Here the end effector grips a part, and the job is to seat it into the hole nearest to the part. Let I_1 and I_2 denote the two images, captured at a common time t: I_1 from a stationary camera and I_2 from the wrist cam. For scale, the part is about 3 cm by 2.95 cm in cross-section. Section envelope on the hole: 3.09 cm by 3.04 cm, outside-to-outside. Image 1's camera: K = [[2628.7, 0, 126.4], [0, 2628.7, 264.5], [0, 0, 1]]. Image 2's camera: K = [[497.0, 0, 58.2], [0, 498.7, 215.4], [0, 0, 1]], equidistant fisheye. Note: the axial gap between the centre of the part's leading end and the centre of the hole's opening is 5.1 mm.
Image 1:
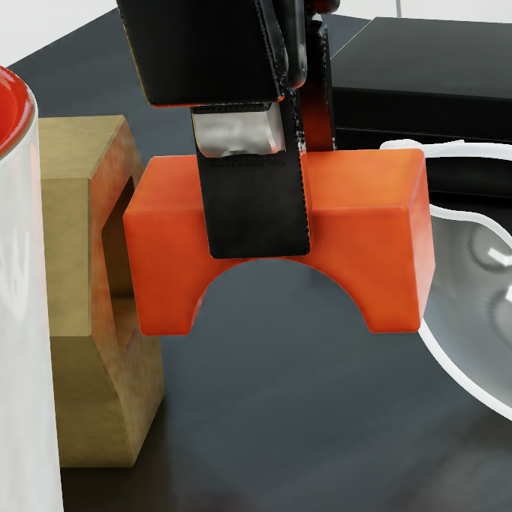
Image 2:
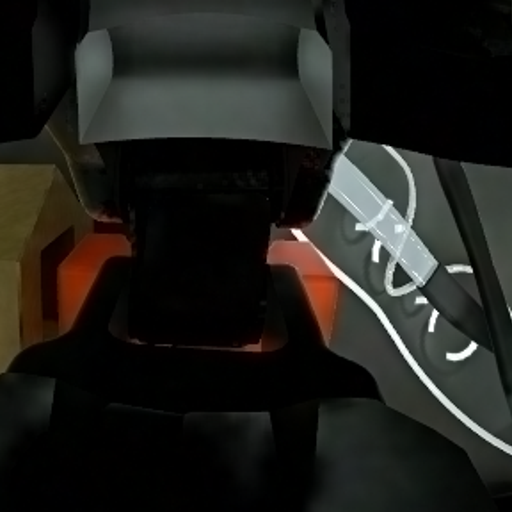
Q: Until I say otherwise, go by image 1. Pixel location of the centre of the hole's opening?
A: (126, 265)

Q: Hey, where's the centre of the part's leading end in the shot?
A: (144, 245)

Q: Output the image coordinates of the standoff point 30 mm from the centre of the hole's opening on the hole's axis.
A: (259, 262)

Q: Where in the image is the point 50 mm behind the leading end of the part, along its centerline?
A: (371, 240)

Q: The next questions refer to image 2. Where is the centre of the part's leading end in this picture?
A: (73, 302)

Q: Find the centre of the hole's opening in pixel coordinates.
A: (60, 291)

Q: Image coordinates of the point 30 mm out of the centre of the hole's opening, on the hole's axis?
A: (174, 299)

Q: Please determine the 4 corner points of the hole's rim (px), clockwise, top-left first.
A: (40, 251), (74, 223), (75, 321), (43, 369)

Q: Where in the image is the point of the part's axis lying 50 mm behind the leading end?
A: (274, 314)

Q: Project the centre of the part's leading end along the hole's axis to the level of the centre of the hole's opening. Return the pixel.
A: (54, 301)

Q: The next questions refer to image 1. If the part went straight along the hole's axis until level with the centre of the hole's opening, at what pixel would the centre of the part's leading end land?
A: (122, 245)

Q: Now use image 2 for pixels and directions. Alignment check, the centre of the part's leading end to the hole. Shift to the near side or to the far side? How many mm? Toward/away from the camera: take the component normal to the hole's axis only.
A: far side, 4.5 mm

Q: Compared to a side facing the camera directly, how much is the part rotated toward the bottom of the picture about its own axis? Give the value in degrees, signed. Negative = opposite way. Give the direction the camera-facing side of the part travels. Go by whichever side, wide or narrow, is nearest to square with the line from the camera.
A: 23

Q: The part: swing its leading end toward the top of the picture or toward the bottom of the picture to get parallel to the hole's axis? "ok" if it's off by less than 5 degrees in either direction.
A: ok

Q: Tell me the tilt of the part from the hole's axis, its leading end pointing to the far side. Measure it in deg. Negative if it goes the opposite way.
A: 0

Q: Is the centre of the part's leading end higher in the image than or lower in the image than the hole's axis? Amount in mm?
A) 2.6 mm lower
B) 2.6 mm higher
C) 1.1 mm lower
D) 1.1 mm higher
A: A

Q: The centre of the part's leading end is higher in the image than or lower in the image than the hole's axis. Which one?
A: lower

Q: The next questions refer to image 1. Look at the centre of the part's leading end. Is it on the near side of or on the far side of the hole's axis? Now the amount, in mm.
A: near side, 3.0 mm
